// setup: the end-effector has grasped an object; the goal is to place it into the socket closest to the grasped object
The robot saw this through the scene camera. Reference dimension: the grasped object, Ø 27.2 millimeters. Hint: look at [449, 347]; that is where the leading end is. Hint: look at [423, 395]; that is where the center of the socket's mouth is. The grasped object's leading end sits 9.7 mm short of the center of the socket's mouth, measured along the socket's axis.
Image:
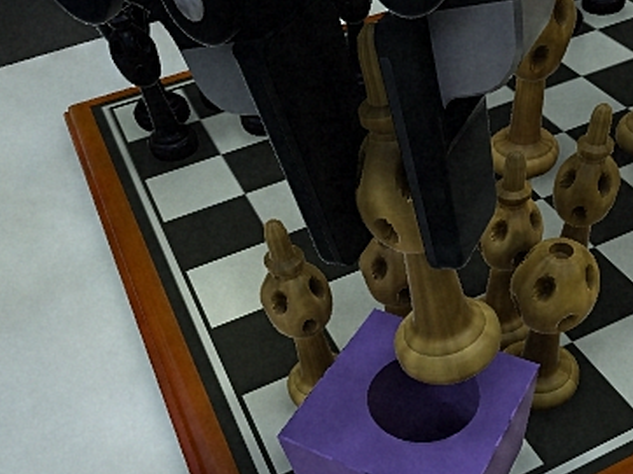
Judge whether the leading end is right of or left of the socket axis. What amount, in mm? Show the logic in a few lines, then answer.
Leading end at [449, 347], socket at [423, 395]
Gap along the axis ≈ 9.7 mm
Pushed straight in, it lands at [449, 372]
Its miss has a component of 26.4 px right
Scale that way ≈ 3.7 px/mm
Offset = 26.4 / 3.7 = 7.1 mm
Answer: 7.1 mm right
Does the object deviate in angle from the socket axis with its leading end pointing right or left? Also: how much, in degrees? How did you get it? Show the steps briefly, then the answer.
Leading end at [449, 347]
50 mm back along its center line: [400, 147]
If it were straight, that would be at [450, 149]
The difference has a component of 49.7 px left
At about 5.54 px/mm, that's 49.7 / 5.54 = 9.0 mm
Its top leans asin(9.0 / 50) = 10° that way, so its leading end points right
Answer: 10° right
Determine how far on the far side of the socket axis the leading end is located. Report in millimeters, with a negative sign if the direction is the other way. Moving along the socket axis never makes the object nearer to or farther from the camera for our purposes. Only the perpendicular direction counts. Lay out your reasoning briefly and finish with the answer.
Leading end at [449, 347], socket at [423, 395]
Gap along the axis ≈ 9.7 mm
Pushed straight in, it lands at [449, 372]
Its miss has a component of 22.0 px away from the camera
Scale that way ≈ 2.89 px/mm
Offset = 22.0 / 2.89 = 7.6 mm
Answer: 7.6
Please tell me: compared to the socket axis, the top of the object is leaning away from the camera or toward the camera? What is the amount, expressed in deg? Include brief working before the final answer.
If it were straight, the object would be seen about 43° from end-on
It's seen about 47° from end-on
Its top leans 47 - 43 = 4° away from the camera, so its leading end points toward the camera
Answer: 4° away
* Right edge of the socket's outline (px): [479, 393]
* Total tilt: 11°
